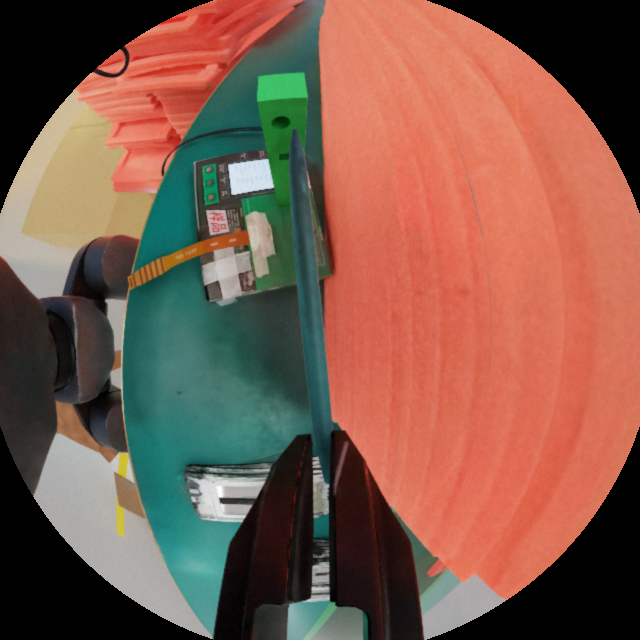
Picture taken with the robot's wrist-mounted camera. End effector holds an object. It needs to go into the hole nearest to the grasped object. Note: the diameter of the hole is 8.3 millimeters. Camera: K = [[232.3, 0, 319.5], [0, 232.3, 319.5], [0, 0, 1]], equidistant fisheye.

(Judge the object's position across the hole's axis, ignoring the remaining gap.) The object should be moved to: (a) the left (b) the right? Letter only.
a
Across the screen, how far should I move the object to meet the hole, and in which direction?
5.5 mm to the left
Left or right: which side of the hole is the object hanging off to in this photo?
right
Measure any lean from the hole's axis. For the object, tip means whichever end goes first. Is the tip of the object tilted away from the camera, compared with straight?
Yes
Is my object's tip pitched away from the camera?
Yes.
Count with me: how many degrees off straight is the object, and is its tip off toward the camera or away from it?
5 degrees, away from the camera.
